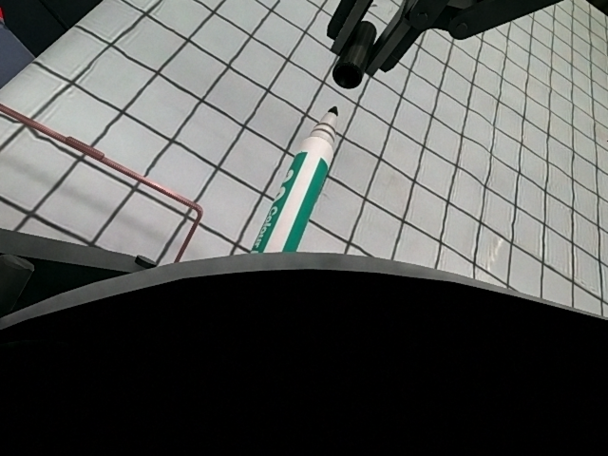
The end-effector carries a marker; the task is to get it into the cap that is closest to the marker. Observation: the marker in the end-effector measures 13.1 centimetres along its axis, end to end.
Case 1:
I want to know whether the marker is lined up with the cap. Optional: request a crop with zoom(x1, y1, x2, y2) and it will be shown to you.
zoom(270, 30, 390, 150)
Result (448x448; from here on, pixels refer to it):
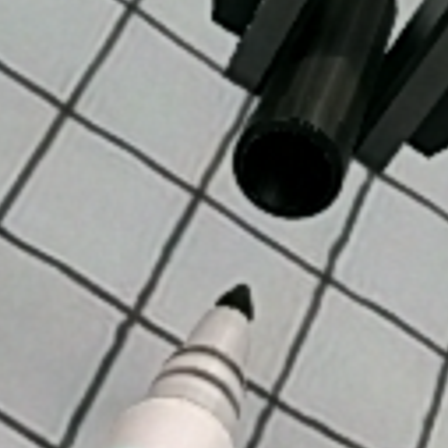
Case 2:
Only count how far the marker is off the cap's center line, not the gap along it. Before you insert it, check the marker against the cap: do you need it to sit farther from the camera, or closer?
Closer
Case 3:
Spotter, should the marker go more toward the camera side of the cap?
Yes
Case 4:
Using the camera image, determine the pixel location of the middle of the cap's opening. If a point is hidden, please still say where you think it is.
x=286, y=172
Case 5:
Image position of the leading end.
x=243, y=287
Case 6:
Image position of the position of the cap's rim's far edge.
x=271, y=207
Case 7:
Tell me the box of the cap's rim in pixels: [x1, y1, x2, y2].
[242, 130, 331, 211]
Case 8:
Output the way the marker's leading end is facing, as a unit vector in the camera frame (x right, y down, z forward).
[0.31, -0.79, 0.53]
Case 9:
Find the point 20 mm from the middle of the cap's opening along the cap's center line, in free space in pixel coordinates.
x=249, y=261
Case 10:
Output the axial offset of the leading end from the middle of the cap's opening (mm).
22 mm
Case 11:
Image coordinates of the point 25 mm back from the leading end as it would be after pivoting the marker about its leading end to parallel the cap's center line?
x=192, y=413
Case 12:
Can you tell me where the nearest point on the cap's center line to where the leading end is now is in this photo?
x=246, y=269
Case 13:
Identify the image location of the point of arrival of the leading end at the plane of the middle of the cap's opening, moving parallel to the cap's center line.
x=283, y=190
